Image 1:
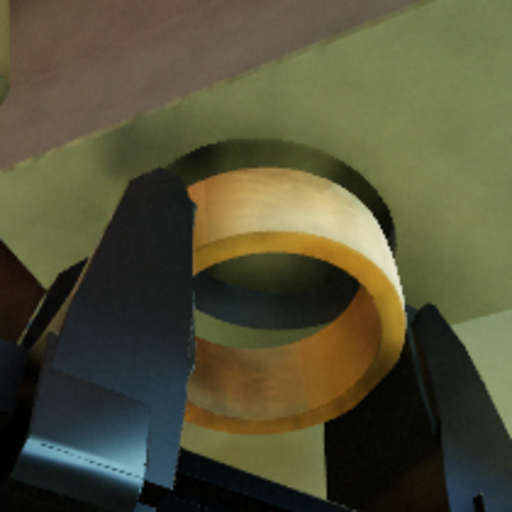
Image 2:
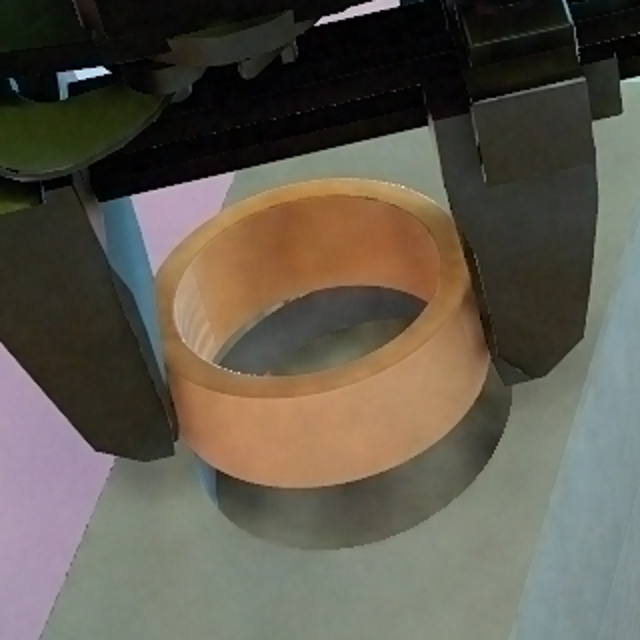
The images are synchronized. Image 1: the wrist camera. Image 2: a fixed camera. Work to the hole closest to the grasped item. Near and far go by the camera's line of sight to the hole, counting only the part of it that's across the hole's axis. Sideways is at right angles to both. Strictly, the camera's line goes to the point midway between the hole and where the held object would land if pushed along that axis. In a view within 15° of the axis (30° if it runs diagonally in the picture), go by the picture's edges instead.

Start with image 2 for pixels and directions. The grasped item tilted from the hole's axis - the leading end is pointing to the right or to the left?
left
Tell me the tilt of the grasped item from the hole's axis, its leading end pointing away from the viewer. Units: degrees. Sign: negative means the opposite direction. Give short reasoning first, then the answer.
Leading end at (331,372)
10 mm back along its center line: (314,312)
If it were straight, that would be at (308,324)
The difference has a component of 8.5 px away from the viewer
At about 6.19 px/mm, that's 8.5 / 6.19 = 1.4 mm
Its back end leans asin(1.4 / 10) = 8° that way, so its leading end points toward the viewer
Answer: -8
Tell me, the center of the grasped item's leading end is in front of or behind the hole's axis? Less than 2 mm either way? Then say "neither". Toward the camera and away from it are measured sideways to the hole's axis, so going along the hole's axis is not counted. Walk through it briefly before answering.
Image 2: leading end at (331,372), hole at (351,408)
Image 1: leading end at (260,272), hole at (265,241)
Let g be the gap along the axis, d the offset away from image 2's camera, and s the offset to the right in image 2
s ≈ -0.3 mm
In image 2 it looks 5.0 mm out along the axis: 0.63 g + 0.77 d = 5.0
In image 1 it looks 4.8 mm out along the axis: 0.69 g - 0.69 d + 0.22 s = 4.8
Solving: g = 7.5 mm, d = 0.4 mm
Answer: neither
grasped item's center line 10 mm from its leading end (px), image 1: (264,317)
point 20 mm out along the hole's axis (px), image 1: (251,336)
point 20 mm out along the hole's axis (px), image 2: (305,312)
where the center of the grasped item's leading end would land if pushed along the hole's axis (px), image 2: (348,407)
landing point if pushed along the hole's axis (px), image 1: (265,239)
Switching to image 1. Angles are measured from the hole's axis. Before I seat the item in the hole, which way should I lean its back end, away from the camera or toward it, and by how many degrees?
Away from the camera, by 5 degrees.
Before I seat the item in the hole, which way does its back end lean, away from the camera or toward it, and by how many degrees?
Toward the camera, by 5 degrees.
